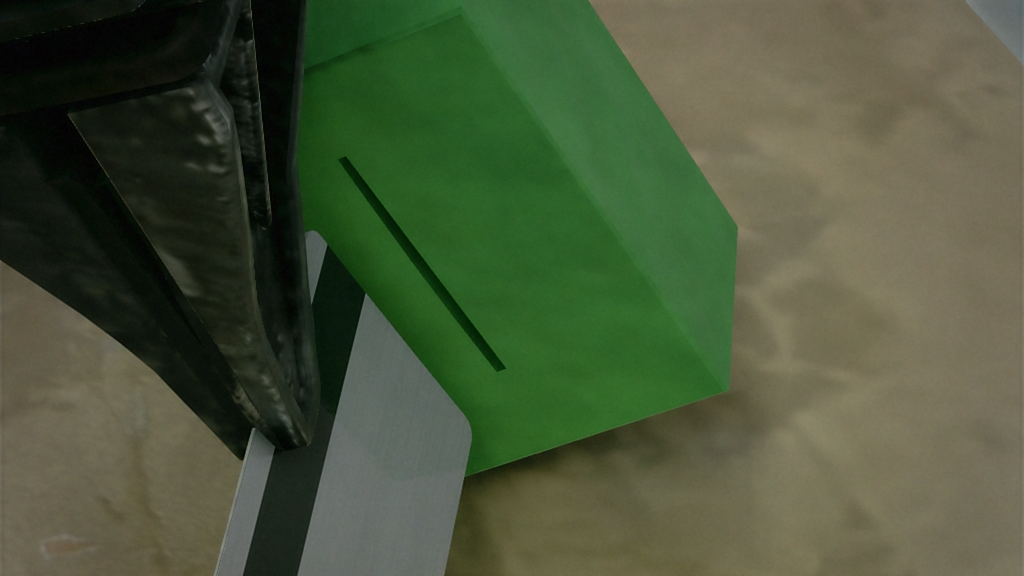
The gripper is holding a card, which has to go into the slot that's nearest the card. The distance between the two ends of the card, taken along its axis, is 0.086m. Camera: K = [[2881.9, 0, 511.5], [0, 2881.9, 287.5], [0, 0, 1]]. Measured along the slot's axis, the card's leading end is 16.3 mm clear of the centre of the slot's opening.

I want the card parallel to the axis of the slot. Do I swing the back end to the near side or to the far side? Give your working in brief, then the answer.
Leading end at [392, 328]
50 mm back along its center line: [340, 556]
If it were straight, that would be at [353, 547]
The difference has a component of 11.6 px to the far side
At about 4.17 px/mm, that's 11.6 / 4.17 = 2.8 mm
Its back end leans asin(2.8 / 50) = 3° that way, so its leading end points to the near side
Answer: near side

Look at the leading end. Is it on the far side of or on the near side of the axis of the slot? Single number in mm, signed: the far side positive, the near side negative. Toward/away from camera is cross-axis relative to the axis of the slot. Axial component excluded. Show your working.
Leading end at [392, 328], slot at [423, 267]
Gap along the axis ≈ 16.3 mm
Pushed straight in, it lands at [404, 264]
Its miss has a component of 0.1 px to the near side
Scale that way ≈ 4.18 px/mm
Offset = 0.1 / 4.18 = 0.0 mm
Answer: 0.0

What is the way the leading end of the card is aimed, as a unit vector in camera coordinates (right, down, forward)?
[0.14, -0.71, 0.69]

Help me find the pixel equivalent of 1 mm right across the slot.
5.7
